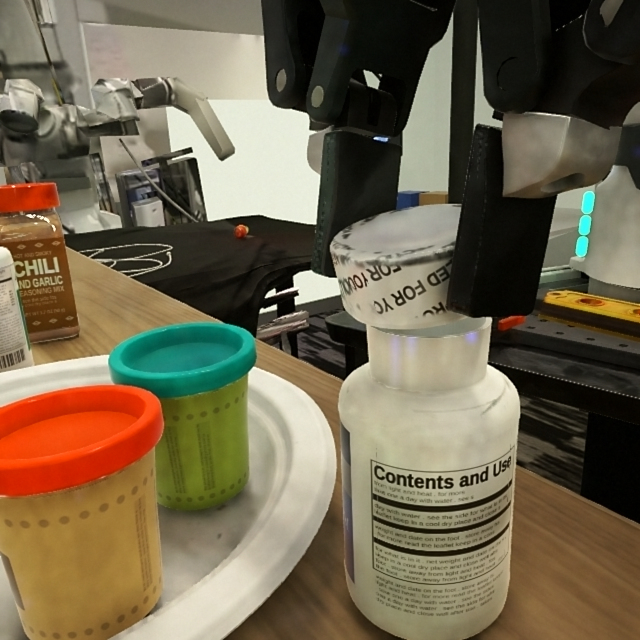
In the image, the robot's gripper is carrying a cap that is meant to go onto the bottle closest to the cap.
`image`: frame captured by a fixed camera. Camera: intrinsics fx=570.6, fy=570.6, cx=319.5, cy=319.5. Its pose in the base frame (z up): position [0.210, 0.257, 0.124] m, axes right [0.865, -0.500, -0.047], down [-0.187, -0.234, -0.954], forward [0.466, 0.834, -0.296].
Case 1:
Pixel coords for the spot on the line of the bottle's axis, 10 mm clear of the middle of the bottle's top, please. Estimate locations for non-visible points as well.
(427, 278)
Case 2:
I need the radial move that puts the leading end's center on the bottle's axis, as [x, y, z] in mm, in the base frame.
[2.2, 0.3, 0.0]
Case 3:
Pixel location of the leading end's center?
(421, 295)
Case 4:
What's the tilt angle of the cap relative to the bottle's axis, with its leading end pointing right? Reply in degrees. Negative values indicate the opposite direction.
7
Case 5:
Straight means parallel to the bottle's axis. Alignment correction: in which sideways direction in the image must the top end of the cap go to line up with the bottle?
Right
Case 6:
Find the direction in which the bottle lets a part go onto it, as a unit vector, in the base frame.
[0.00, 0.00, -1.00]
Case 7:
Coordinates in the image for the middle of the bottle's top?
(427, 317)
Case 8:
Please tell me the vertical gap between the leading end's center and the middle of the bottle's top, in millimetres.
6.1 mm
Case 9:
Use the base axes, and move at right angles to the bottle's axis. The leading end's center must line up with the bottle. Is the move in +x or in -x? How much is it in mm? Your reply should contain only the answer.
+x, 2.2 mm
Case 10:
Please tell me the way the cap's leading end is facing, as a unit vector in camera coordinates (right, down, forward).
[0.20, 0.89, 0.42]
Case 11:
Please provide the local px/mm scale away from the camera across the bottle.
1.2
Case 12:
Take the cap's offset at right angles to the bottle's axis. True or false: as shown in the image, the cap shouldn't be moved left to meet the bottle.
True
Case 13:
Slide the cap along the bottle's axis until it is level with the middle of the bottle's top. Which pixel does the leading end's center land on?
(421, 319)
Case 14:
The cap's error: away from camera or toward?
Toward the camera.
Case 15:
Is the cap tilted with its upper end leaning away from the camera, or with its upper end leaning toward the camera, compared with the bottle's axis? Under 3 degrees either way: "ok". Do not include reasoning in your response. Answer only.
Toward
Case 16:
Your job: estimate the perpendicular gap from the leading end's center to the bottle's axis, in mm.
2.2 mm
